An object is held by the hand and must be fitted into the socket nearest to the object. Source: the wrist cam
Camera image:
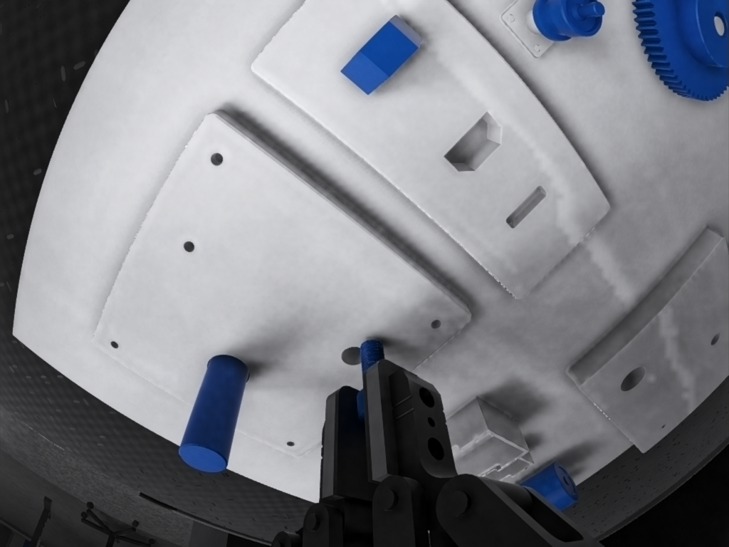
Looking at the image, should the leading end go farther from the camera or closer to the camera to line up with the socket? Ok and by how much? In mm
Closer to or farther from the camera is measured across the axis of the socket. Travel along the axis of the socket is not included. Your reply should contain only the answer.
Farther, 5.3 mm

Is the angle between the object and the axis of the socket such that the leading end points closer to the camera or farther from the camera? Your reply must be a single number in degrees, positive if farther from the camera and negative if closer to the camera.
-11

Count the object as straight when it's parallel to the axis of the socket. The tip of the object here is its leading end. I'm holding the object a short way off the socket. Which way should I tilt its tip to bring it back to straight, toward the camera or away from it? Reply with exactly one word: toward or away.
away

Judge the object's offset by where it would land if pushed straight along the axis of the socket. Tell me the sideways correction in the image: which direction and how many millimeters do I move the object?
Left, 6.7 mm

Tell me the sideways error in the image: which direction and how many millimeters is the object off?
Right, 6.7 mm
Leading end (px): (371, 346)
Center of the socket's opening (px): (353, 356)
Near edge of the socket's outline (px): (352, 347)
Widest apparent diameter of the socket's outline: 24 px
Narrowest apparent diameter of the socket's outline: 18 px
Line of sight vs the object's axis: 51°
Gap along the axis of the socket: 1.5 mm
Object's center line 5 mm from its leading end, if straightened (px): (372, 355)
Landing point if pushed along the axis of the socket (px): (371, 343)
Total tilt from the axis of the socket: 11°
